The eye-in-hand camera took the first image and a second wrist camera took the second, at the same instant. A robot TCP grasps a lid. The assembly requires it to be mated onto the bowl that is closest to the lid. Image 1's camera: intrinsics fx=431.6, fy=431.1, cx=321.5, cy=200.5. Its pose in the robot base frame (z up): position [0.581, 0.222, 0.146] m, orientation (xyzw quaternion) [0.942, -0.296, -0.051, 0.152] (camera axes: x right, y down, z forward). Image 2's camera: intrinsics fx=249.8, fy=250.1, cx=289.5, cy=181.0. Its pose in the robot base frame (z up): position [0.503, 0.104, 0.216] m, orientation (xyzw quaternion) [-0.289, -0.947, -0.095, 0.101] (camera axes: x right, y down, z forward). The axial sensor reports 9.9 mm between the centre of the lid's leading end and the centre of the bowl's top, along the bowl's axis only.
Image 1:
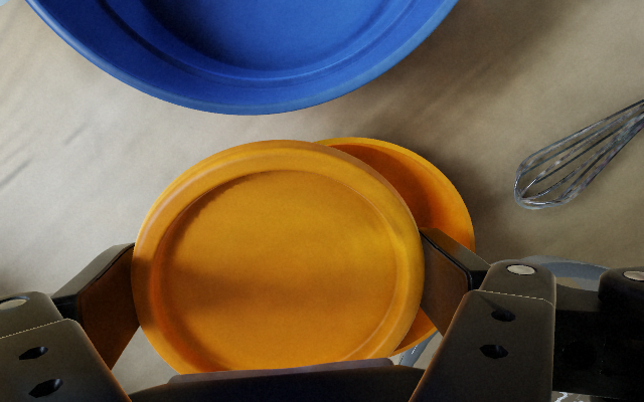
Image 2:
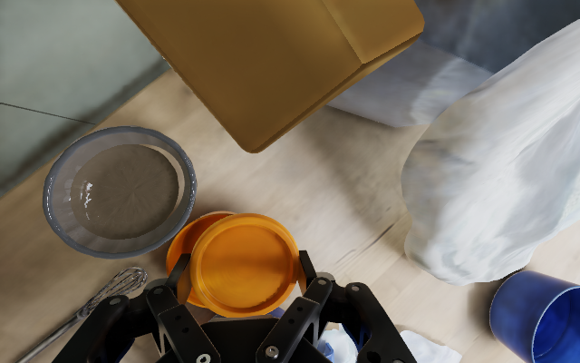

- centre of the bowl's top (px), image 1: (347, 261)
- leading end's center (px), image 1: (282, 278)
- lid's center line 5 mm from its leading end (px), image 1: (282, 287)
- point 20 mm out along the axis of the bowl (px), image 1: (350, 296)
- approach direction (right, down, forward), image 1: [0.01, -0.32, 0.95]
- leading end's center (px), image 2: (246, 265)
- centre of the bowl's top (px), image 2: (220, 261)
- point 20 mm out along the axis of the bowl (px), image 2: (220, 274)
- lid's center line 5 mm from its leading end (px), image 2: (246, 268)
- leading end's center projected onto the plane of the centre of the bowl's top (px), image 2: (245, 259)
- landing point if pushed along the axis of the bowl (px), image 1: (285, 262)
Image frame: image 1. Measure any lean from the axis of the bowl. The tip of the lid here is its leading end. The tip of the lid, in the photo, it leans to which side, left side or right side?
left
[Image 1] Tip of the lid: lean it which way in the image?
Right
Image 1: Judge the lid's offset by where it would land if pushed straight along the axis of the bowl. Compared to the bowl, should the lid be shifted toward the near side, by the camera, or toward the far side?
Toward the near side, 1.2 mm.
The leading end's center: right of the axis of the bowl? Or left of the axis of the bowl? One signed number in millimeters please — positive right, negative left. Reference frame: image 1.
-18.4
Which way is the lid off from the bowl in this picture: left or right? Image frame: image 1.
left
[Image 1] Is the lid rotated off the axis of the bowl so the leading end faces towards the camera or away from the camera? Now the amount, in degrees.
1° towards
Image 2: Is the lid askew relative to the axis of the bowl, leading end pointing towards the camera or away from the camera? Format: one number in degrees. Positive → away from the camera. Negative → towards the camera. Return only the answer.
+1
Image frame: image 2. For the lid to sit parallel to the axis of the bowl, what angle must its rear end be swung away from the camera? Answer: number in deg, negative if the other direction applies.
+1
